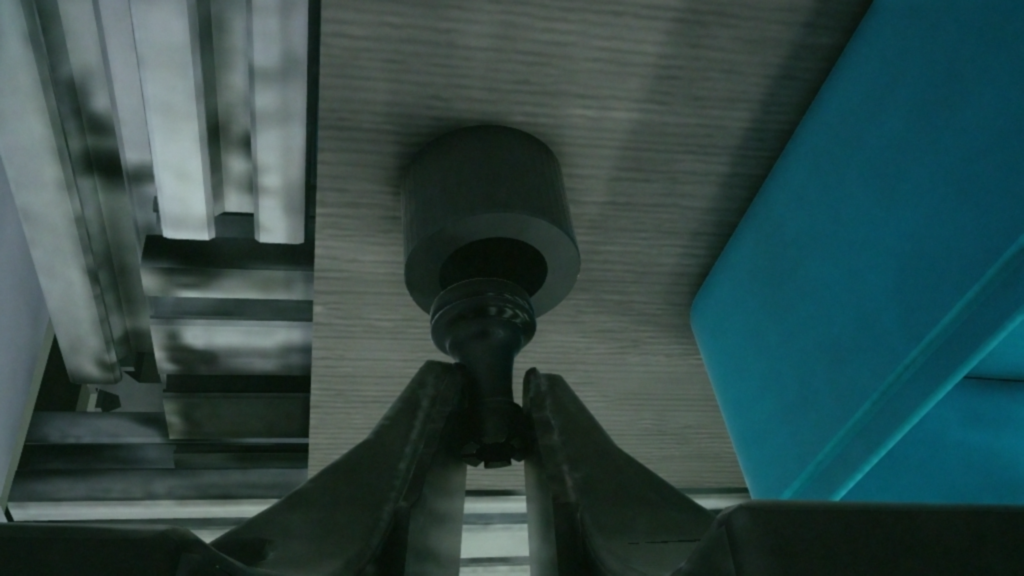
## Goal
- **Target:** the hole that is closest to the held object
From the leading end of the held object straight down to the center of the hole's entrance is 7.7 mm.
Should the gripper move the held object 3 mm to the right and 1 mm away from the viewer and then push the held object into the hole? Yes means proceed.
No. Swing the held object's tail end 4 degrees toward the viewer, pivoting on its leading end. Then make that move, and guide it straight in.
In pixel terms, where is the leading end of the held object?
(481, 307)
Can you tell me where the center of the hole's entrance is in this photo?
(493, 275)
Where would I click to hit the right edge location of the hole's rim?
(547, 268)
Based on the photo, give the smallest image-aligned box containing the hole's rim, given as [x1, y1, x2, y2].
[438, 237, 547, 310]
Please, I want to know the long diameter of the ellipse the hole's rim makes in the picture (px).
110 px
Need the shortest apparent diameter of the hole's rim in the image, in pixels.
72 px
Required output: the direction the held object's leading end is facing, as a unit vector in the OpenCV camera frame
[-0.10, -0.80, 0.60]
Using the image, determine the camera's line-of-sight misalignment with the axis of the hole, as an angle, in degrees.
49 degrees
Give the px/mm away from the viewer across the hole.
3.8
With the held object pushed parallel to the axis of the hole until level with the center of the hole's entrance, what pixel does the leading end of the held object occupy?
(477, 273)
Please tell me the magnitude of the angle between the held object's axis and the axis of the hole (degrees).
4 degrees
